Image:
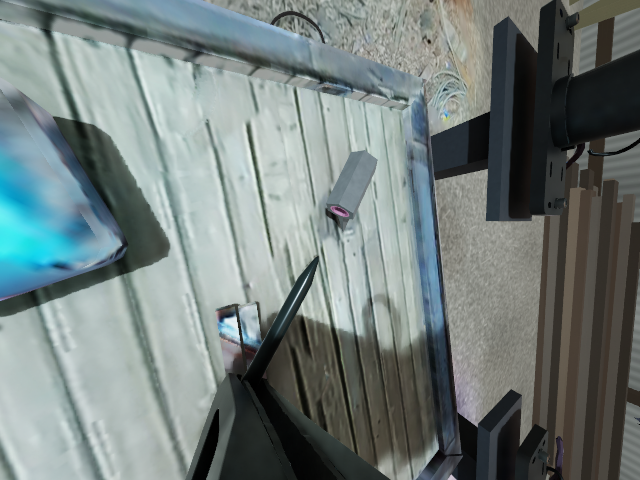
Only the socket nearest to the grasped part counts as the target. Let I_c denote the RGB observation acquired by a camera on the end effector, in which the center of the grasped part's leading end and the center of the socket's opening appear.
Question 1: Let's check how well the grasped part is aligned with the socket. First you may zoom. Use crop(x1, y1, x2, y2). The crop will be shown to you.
crop(250, 180, 410, 340)
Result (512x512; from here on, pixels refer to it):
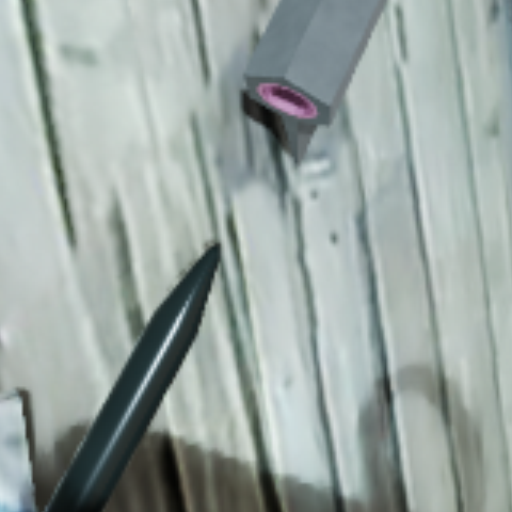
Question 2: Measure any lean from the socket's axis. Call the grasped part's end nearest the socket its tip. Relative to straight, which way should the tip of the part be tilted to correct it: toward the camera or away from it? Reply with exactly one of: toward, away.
away
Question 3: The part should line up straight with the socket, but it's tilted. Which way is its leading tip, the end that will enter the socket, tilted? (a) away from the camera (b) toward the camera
b
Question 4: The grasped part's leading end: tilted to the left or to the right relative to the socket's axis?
right
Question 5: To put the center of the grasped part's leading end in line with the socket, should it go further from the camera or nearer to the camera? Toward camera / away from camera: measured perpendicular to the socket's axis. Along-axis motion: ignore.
further
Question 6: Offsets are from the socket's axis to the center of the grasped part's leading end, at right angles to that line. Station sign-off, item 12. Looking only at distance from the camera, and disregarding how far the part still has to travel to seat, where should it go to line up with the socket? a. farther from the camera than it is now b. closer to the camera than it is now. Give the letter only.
a
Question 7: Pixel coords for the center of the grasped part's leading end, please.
(219, 241)
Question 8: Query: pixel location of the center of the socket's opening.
(287, 101)
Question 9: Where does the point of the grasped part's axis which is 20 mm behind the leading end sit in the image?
(155, 359)
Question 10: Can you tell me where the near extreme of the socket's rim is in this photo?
(291, 91)
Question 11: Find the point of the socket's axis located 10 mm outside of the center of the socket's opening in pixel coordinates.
(262, 154)
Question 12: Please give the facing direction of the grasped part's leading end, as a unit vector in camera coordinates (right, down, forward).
[0.48, -0.87, 0.11]
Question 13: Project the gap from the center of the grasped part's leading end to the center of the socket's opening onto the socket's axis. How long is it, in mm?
26.2 mm
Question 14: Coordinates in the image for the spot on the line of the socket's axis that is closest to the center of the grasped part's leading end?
(219, 244)
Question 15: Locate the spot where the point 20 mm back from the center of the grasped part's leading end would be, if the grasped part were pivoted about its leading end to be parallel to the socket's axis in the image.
(161, 364)
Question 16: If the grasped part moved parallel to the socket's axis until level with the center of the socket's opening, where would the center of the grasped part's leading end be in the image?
(289, 94)
